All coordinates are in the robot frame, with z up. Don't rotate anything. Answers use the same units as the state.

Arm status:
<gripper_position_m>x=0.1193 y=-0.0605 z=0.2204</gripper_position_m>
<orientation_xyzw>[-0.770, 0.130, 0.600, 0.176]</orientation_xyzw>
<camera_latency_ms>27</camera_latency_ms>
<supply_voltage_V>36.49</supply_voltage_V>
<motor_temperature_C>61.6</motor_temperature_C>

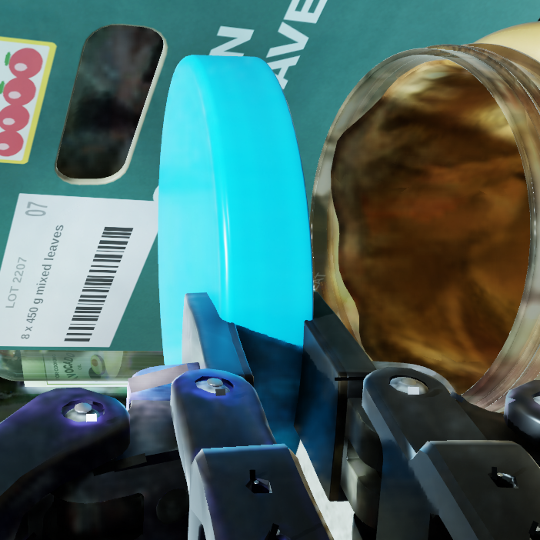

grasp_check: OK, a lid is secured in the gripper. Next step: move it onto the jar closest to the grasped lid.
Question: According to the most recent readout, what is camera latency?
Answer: 27 ms

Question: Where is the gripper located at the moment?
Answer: x=0.1193 y=-0.0605 z=0.2204

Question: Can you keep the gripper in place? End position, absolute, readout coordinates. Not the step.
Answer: x=0.1193 y=-0.0605 z=0.2204
